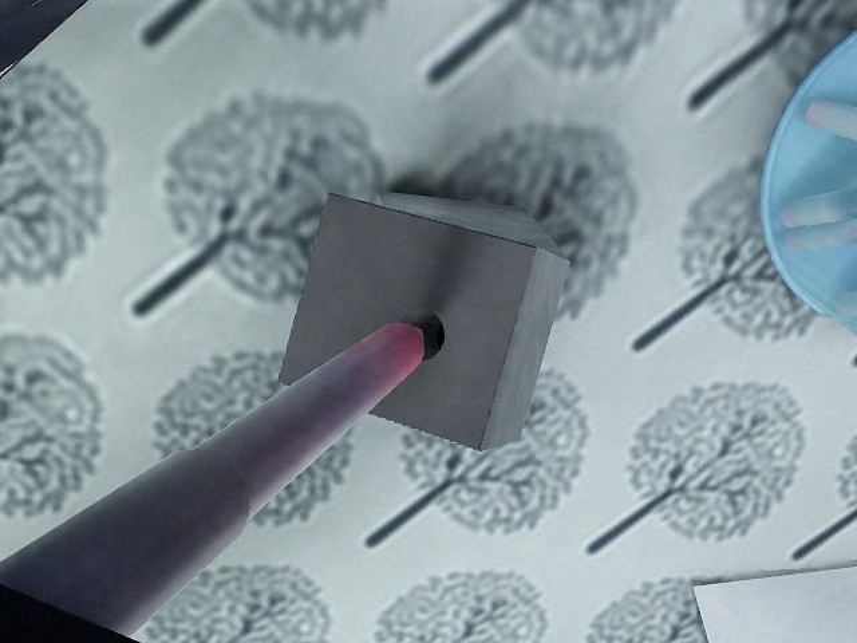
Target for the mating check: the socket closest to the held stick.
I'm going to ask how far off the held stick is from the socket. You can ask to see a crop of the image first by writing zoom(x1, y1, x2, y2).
zoom(320, 240, 500, 420)
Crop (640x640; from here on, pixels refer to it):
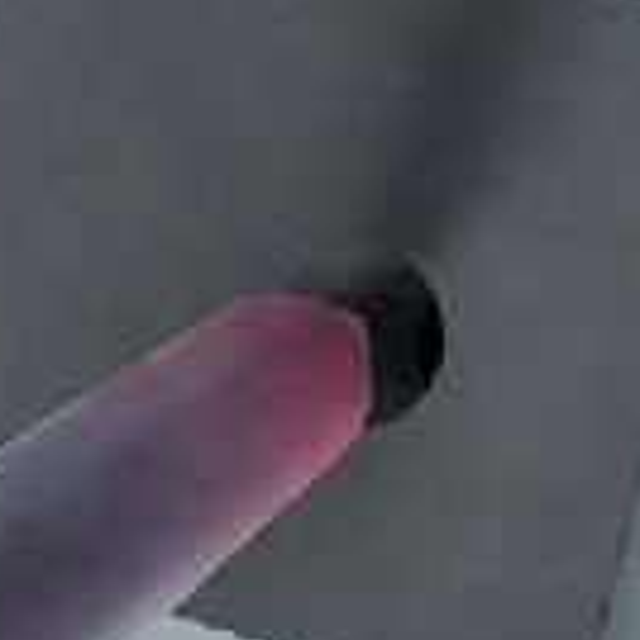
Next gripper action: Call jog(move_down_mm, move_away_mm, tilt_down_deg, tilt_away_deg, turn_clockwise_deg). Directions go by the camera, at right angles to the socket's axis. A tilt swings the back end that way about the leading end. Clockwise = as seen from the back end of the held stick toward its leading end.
jog(0.3, -0.2, -10, 9, 0)
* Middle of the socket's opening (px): (356, 337)
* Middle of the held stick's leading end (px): (349, 331)
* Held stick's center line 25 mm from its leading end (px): (235, 417)
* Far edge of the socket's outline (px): (269, 331)
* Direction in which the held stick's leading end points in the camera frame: [0.19, -0.14, 0.97]
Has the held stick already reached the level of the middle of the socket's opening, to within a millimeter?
Yes
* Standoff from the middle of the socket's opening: 0.6 mm
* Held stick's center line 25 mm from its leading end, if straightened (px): (156, 317)
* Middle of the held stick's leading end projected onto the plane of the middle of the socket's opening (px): (353, 331)
